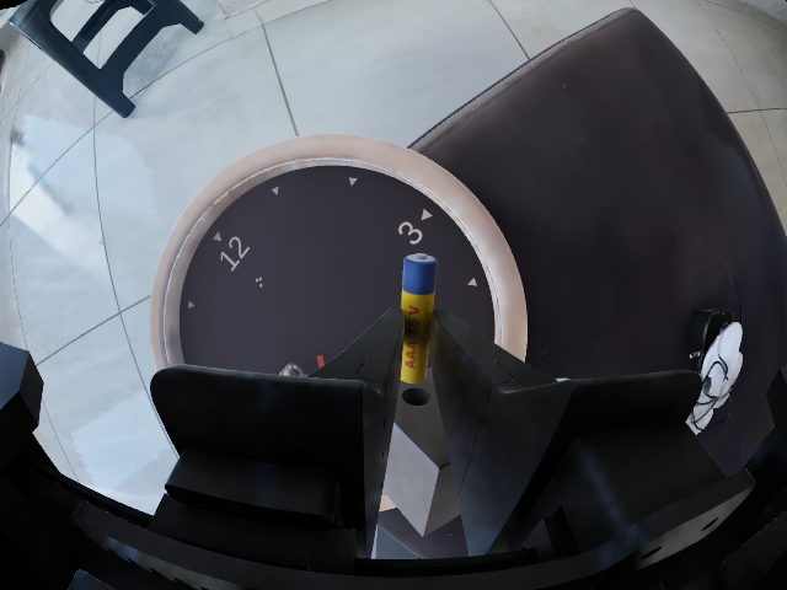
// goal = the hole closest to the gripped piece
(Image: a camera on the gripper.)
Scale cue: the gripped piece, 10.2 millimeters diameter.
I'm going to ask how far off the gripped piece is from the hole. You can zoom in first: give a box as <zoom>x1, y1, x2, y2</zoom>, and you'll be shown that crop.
<zoom>320, 280, 510, 470</zoom>
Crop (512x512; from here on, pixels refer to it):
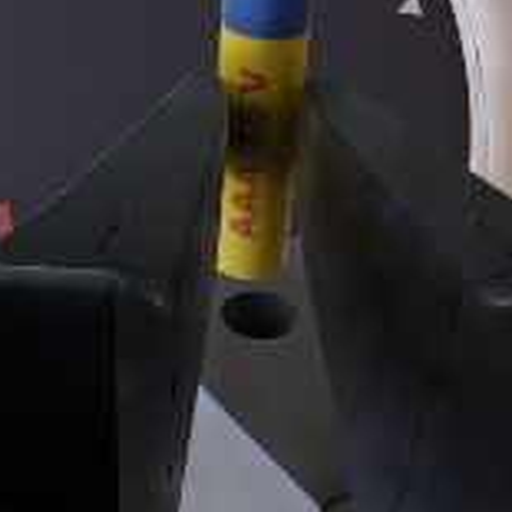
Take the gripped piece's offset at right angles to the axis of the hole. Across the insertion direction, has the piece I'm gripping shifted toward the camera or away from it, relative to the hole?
It has shifted toward the camera.
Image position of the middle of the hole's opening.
(259, 314)
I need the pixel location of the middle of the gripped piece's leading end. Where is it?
(246, 259)
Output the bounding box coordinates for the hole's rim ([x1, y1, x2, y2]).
[220, 291, 298, 339]
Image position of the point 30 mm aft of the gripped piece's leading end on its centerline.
(263, 49)
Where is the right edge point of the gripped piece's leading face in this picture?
(285, 263)
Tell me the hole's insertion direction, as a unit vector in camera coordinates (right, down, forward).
[-0.05, 0.93, 0.36]
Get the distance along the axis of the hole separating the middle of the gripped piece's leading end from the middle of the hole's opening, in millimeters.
11 mm
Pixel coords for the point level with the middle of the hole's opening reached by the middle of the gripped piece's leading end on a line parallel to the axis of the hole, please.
(240, 325)
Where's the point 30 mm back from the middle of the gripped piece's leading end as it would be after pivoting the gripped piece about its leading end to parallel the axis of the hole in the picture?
(265, 48)
